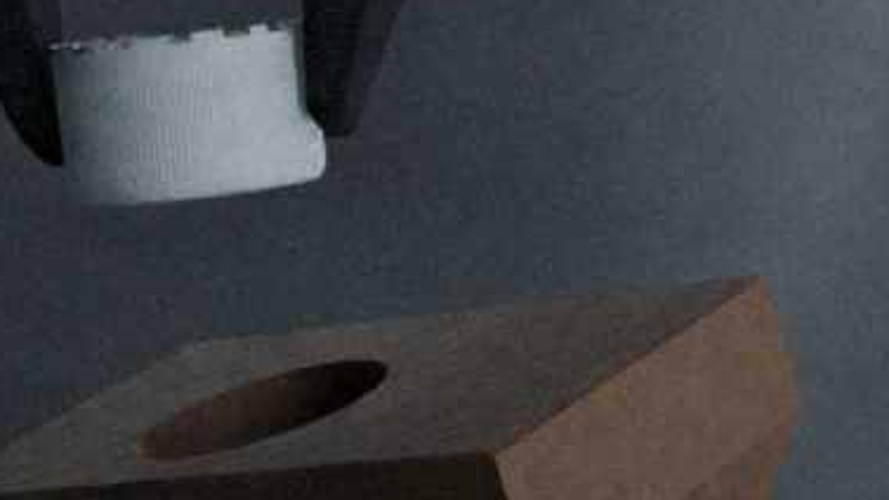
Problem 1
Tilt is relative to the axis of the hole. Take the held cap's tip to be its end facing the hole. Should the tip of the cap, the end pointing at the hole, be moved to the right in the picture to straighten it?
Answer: Yes

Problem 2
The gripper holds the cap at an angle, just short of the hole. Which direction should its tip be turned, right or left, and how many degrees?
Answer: Right, 12 degrees

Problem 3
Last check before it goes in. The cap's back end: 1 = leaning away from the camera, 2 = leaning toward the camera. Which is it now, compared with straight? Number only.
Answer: 1

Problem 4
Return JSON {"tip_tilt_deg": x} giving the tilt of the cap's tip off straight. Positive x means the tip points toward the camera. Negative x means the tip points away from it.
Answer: {"tip_tilt_deg": 5}

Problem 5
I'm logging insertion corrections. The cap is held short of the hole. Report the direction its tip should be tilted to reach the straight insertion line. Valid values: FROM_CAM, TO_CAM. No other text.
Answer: FROM_CAM

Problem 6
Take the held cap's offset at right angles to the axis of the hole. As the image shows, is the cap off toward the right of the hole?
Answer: Yes
